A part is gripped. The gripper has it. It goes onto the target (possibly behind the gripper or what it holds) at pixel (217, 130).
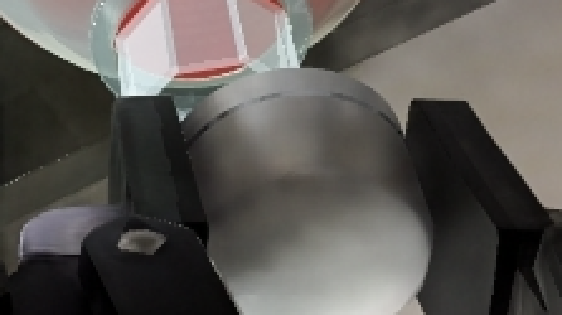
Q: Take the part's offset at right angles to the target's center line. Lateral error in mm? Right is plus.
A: 8 mm
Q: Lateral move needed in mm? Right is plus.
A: -8 mm
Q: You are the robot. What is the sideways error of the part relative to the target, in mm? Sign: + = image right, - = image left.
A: +8 mm
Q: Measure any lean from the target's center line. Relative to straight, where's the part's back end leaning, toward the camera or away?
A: It's leaning toward the camera.
